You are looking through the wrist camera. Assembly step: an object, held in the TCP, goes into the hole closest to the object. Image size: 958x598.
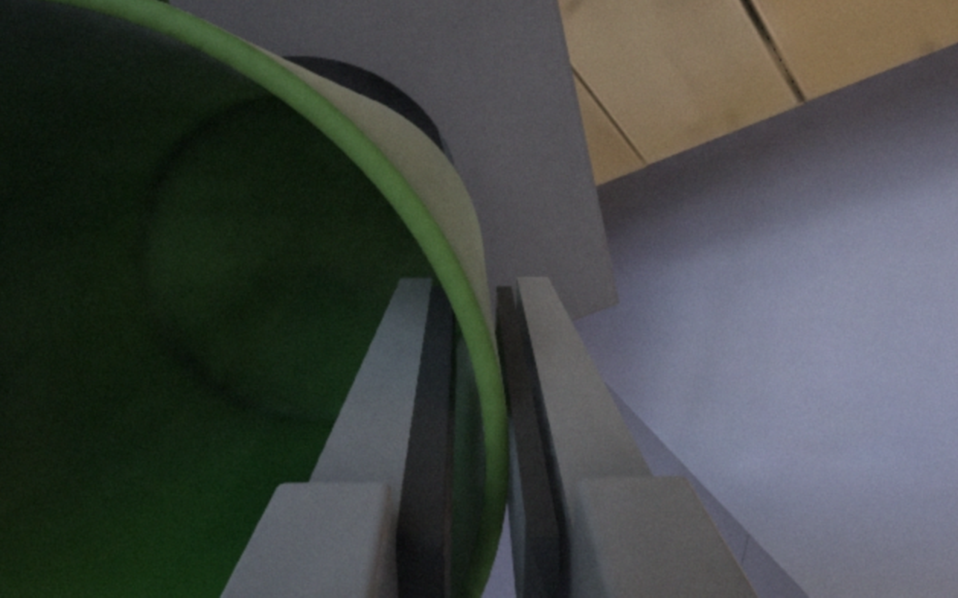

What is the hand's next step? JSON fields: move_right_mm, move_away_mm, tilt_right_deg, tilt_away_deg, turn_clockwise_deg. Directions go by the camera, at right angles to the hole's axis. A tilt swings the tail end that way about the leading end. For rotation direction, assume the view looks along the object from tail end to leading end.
{"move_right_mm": -0.4, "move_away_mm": -0.8, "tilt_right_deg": 13, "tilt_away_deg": 12, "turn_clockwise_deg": 0}
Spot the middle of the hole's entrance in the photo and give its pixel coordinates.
(315, 213)
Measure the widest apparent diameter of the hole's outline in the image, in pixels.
312 px
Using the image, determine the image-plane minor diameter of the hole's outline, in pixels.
281 px
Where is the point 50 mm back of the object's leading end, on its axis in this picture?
(227, 330)
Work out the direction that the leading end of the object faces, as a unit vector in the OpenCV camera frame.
[-0.02, -0.24, 0.97]
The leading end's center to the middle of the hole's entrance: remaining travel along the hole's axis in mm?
30.1 mm
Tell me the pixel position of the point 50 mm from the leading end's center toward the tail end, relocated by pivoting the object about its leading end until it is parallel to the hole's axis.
(300, 401)
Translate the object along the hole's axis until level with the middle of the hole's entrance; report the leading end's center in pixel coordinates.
(316, 216)
